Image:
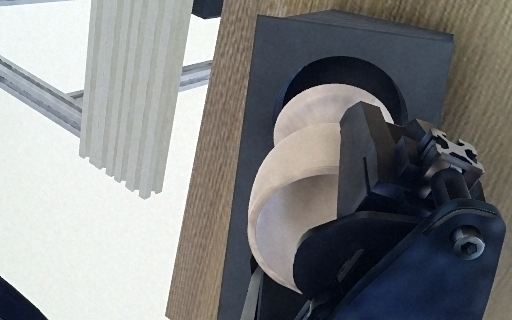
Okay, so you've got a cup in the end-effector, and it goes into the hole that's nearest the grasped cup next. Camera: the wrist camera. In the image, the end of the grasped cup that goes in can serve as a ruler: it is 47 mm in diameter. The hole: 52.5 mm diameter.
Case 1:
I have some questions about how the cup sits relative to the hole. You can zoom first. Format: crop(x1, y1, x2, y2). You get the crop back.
crop(110, 0, 410, 300)
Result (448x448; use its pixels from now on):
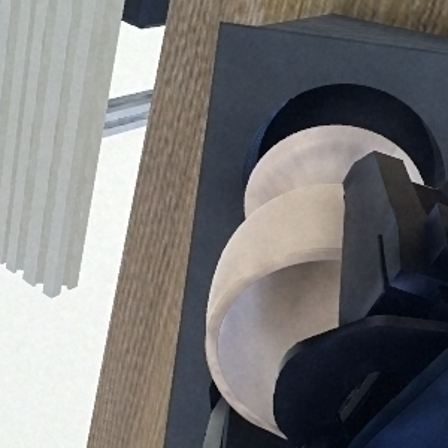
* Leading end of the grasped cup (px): (334, 205)
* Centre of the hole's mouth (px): (341, 185)
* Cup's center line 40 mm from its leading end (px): (332, 302)
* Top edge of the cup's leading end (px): (336, 122)
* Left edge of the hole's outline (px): (241, 183)
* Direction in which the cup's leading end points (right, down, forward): [0.12, -0.52, 0.84]
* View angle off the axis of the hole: 8 degrees

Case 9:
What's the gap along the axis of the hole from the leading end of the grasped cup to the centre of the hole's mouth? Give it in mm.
Hard to tell when looking along the axis: about 0 to 23 mm. A look from the side would settle it.
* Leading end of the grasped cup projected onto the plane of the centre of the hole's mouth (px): (336, 193)
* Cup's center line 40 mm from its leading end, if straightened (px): (328, 238)

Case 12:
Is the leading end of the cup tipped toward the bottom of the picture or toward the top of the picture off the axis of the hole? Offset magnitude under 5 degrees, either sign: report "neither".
Up

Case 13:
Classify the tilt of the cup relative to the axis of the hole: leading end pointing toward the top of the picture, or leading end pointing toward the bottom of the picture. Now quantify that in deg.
Up, 20 degrees

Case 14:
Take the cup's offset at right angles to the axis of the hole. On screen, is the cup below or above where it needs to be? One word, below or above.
below
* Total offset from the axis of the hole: 2.3 mm
